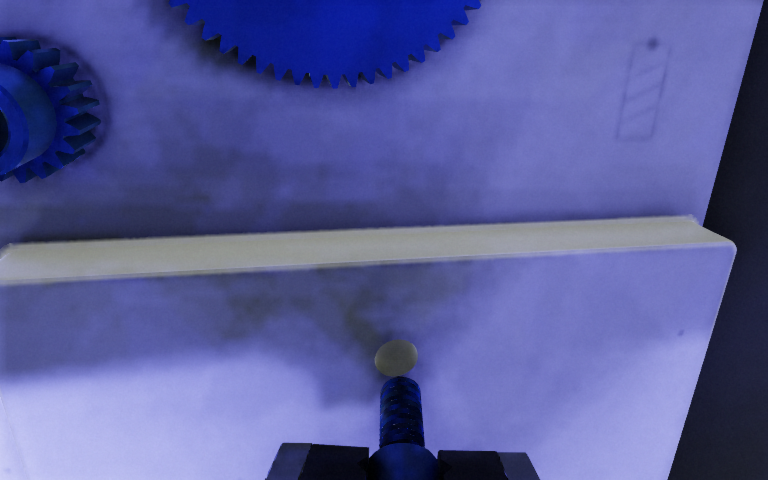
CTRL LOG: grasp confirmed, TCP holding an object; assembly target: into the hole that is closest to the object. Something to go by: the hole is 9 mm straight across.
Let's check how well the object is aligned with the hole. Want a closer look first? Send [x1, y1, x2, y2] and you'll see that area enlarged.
[280, 250, 510, 480]
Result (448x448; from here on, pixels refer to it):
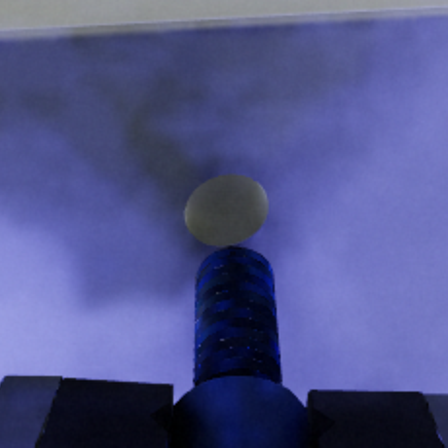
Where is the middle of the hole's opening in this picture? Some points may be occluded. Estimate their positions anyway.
(227, 211)
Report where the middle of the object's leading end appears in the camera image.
(234, 274)
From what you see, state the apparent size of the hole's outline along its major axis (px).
84
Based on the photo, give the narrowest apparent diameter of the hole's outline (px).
69
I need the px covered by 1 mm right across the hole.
9.3
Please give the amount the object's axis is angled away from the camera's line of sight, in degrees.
40
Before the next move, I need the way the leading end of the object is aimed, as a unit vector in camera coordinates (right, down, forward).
[0.02, -0.40, 0.91]
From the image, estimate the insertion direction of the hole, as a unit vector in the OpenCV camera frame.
[-0.17, -0.38, 0.91]
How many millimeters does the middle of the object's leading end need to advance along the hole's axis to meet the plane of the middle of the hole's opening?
3.6 mm
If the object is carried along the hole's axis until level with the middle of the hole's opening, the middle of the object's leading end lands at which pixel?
(228, 253)
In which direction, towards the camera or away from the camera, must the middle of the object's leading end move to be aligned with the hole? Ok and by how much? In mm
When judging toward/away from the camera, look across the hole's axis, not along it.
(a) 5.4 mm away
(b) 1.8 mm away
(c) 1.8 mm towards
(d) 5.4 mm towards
d
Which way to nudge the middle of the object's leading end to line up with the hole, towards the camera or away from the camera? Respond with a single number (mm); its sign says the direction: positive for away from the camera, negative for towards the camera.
-5.4
